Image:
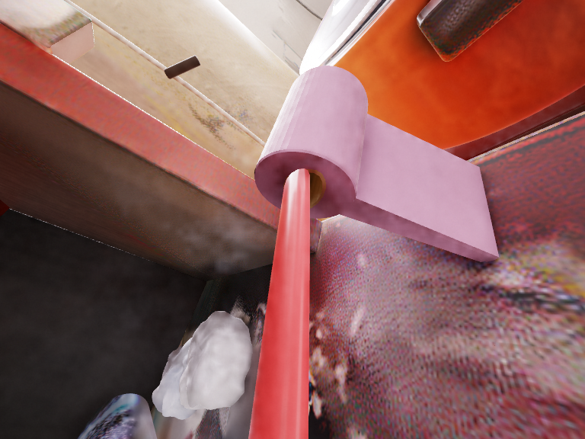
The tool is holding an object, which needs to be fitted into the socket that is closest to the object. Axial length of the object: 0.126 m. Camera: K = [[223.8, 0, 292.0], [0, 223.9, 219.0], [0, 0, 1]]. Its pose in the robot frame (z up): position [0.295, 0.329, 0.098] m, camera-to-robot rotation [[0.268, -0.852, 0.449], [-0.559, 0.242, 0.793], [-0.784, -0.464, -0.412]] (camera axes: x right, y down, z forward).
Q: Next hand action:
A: Swing the object's tail end 9° to the left and 11° further from the camera, pivoting on its leading end. Shift the object 2.5 mm to the right and 7.1 mm further from the camera. Then slide it straight in.
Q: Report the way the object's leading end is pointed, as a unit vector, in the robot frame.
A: [0.96, 0.29, 0.05]
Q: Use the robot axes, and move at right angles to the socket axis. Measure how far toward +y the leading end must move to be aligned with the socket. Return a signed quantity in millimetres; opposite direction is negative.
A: 5.2
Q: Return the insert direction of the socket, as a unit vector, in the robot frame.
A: [1.00, 0.04, 0.00]
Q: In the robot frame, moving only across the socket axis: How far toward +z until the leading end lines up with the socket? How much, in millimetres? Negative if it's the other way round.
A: -5.5
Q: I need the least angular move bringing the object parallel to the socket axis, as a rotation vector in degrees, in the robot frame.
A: [0, 3, -14]
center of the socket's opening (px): (303, 191)
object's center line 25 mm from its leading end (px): (291, 261)
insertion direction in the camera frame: [0.24, -0.84, 0.48]
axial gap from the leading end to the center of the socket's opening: 4.0 mm
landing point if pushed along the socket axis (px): (299, 175)
